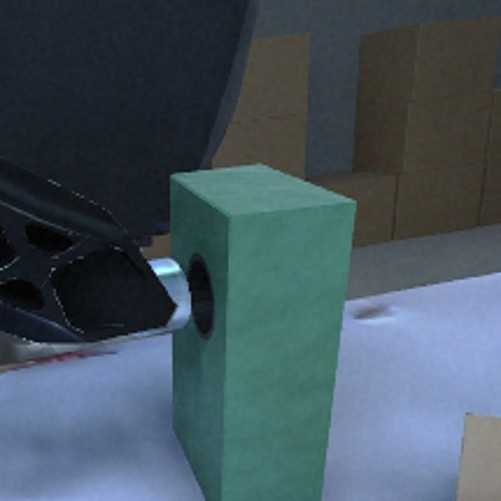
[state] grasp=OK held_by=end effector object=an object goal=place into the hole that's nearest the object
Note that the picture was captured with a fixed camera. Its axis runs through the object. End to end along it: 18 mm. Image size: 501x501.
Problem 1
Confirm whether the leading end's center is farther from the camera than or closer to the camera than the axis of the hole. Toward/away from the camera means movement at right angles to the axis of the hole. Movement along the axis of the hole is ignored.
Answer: closer
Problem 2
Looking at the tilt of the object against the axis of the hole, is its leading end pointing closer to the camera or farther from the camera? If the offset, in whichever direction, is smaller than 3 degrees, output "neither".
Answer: farther
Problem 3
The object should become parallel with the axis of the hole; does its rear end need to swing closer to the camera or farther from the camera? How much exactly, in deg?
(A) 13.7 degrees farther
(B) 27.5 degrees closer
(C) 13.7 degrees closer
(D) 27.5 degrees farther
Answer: A
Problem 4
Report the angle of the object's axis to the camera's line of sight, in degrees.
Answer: 62.7 degrees
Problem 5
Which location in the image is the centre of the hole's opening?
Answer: (200, 296)
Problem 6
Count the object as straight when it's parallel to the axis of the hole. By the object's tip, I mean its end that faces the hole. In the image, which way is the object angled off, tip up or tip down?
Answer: Tip up
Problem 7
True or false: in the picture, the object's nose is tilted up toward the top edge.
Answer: True
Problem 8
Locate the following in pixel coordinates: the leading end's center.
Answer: (172, 292)
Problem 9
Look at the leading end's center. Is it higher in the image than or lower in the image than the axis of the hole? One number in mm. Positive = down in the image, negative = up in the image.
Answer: -2
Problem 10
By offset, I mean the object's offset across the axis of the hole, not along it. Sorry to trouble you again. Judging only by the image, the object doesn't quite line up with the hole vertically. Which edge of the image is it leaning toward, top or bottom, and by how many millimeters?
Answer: Top, 2 mm
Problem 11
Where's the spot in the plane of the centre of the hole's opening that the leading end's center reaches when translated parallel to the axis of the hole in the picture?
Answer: (205, 289)
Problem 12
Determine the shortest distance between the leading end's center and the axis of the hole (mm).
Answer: 5 mm
